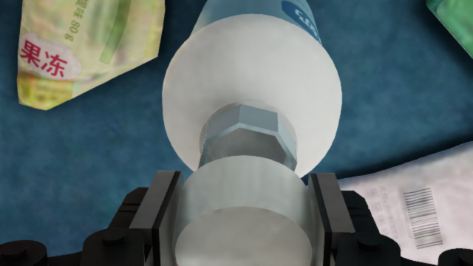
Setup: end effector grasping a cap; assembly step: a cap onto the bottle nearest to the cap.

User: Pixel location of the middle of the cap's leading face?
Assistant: (244, 206)
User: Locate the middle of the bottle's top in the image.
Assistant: (246, 168)
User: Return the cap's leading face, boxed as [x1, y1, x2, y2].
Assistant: [178, 155, 310, 249]
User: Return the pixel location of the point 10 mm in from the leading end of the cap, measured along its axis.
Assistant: (243, 233)
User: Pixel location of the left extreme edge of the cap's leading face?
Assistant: (178, 203)
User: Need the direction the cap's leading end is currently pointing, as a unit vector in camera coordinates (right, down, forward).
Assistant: [0.02, -0.60, 0.80]
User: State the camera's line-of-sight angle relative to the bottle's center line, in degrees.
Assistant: 30.0
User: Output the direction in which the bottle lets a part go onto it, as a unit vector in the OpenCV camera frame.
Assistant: [0.05, -0.44, 0.90]
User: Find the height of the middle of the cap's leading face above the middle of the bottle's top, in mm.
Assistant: 17.7
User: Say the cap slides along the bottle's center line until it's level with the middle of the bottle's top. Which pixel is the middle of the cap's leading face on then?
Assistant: (246, 173)
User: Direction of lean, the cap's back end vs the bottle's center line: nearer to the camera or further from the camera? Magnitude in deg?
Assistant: 10.7 degrees further
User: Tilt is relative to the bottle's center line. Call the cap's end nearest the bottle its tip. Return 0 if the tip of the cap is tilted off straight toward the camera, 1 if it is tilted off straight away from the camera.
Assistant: 0
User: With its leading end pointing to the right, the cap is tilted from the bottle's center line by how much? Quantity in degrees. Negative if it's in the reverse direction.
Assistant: -2.2
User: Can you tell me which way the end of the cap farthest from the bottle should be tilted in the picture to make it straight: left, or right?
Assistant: Left
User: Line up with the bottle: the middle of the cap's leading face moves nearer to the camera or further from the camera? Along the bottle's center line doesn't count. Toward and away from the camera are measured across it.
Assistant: Nearer
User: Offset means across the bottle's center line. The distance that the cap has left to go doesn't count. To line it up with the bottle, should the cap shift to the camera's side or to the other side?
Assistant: the camera's side
